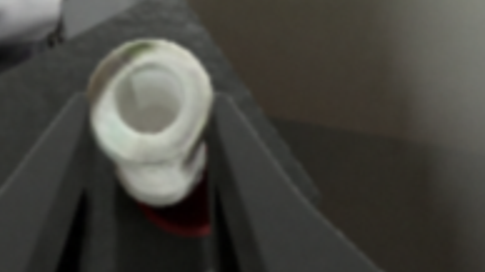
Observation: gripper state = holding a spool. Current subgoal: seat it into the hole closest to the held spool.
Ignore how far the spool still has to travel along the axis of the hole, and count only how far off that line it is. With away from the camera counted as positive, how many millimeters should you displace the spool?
-3 mm
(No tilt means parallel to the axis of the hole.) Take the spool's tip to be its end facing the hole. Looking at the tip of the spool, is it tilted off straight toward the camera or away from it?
Away
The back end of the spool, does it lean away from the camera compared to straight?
No
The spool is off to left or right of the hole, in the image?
Left
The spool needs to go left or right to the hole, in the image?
Right
